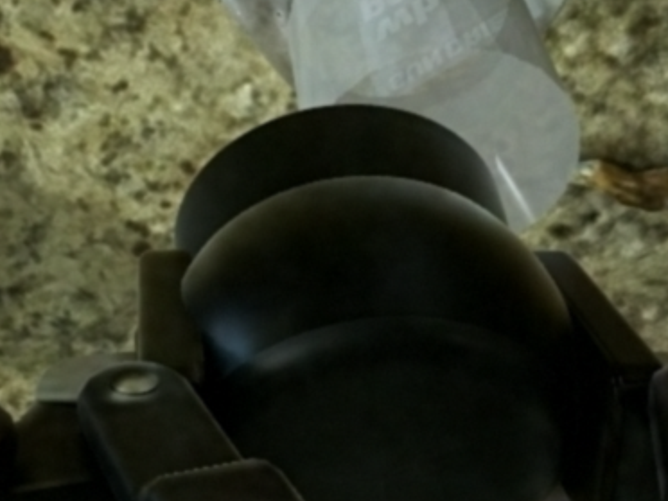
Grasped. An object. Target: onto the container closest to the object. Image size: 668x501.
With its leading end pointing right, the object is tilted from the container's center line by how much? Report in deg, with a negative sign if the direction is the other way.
-1
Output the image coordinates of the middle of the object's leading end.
(336, 236)
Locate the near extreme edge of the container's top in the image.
(421, 50)
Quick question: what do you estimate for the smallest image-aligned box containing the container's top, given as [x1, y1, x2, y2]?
[307, 48, 581, 260]
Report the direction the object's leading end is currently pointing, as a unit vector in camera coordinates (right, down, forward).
[0.01, -0.61, 0.79]
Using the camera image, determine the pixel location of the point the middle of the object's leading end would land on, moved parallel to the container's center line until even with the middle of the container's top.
(324, 168)
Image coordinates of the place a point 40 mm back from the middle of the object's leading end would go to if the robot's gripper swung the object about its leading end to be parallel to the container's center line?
(372, 454)
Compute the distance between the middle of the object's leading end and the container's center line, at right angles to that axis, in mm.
18 mm
